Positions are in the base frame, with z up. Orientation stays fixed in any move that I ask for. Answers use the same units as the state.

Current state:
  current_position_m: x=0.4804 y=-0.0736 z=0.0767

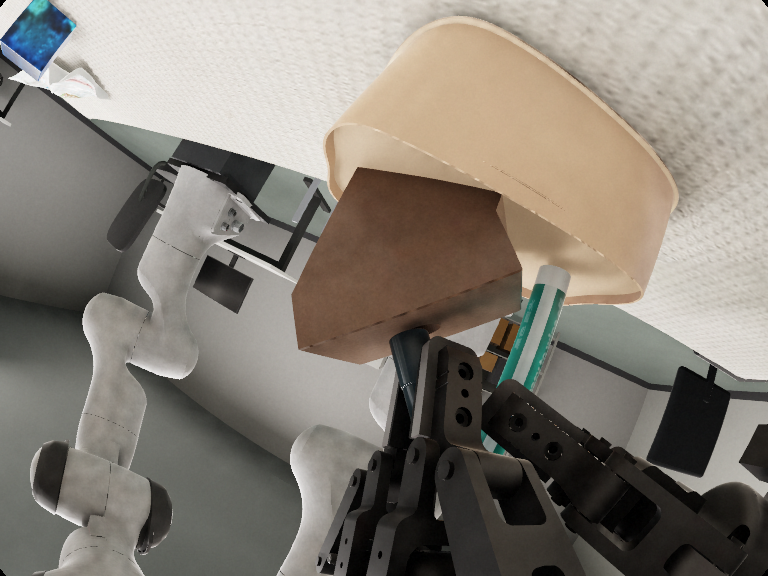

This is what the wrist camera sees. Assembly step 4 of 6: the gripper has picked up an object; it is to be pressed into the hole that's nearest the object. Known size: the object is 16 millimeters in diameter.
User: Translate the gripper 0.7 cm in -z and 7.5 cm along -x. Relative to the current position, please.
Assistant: x=-0.0750 y=0.0000 z=-0.0070
